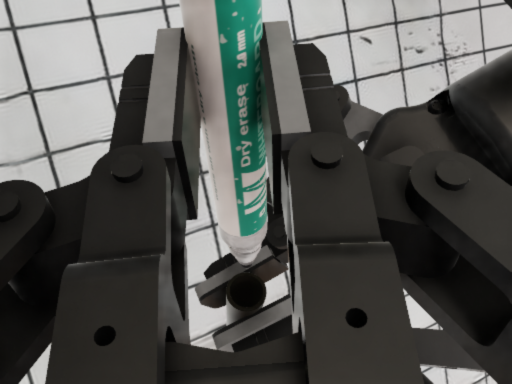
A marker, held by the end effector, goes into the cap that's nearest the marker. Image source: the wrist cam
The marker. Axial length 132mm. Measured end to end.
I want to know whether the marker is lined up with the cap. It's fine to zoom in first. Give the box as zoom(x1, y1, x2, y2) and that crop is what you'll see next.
zoom(180, 210, 300, 330)
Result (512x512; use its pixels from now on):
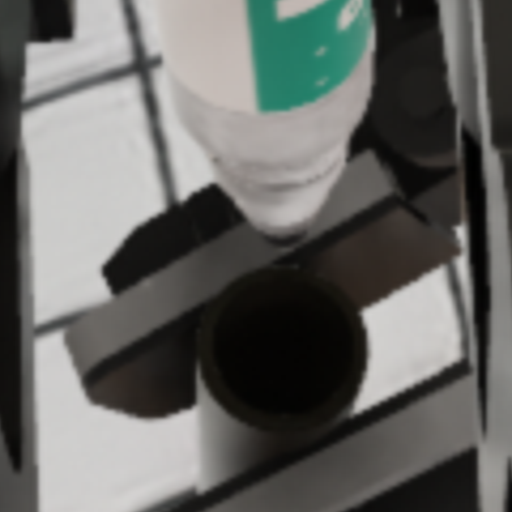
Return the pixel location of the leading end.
[286, 243]
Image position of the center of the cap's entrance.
[283, 345]
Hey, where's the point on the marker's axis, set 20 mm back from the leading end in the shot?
[275, 132]
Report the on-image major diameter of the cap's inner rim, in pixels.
141 px
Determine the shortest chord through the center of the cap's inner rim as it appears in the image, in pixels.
134 px
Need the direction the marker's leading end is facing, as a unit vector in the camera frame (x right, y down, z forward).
[0.03, 0.56, 0.83]
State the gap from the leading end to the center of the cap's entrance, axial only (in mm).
13.7 mm
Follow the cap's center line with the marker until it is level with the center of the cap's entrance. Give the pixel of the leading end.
[278, 300]
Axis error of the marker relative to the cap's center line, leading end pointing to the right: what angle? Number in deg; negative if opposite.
6
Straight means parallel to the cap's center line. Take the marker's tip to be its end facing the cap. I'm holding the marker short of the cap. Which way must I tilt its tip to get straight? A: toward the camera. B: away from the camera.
B
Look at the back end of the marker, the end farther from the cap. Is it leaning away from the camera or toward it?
Away
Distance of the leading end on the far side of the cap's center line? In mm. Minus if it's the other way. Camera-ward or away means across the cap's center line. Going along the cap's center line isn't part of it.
4.2
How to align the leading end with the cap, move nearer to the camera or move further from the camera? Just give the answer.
nearer
